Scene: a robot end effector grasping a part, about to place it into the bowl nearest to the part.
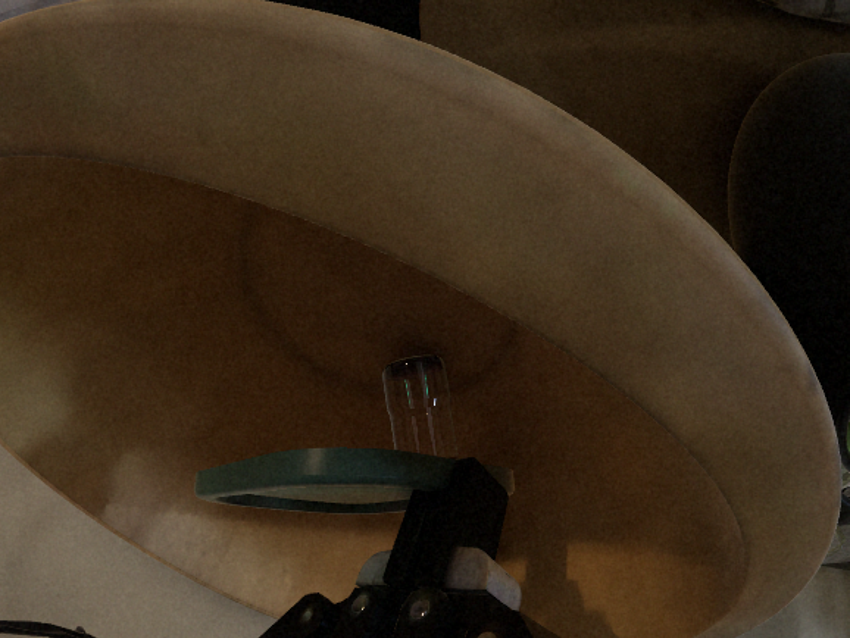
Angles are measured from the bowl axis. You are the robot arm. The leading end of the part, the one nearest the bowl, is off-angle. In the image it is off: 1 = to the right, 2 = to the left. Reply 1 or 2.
2
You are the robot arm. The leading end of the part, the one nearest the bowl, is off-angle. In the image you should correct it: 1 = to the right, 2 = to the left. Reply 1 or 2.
1
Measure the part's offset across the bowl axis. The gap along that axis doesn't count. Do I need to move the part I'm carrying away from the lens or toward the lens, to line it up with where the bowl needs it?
I need to move it away from the lens.
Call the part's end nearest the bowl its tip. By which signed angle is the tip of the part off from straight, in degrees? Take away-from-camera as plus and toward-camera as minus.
-14°
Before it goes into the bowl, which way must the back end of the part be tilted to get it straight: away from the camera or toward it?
The back end must be tilted 14° toward the camera.
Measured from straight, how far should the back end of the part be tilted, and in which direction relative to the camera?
14°, toward the camera
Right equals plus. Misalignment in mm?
21 mm
